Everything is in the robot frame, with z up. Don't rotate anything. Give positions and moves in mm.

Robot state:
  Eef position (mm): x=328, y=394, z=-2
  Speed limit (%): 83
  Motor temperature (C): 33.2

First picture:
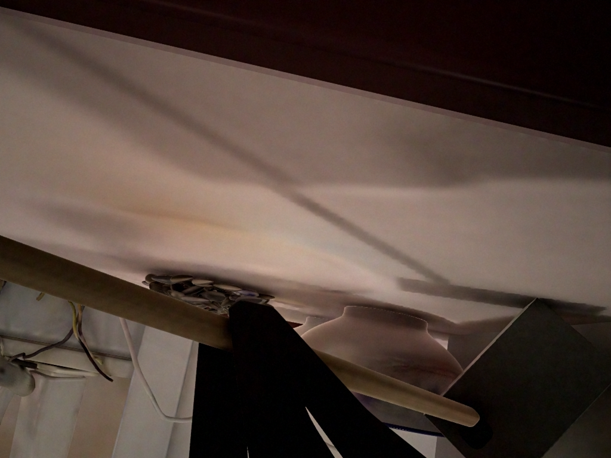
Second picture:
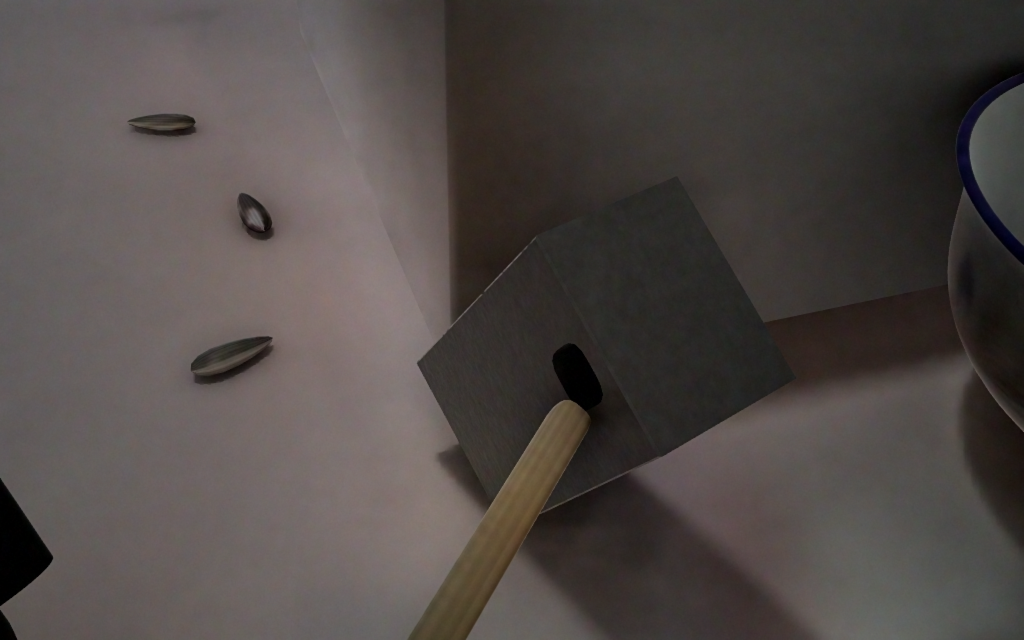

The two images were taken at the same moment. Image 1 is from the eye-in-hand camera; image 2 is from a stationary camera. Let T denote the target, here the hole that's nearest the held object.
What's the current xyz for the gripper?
x=328, y=394, z=-2
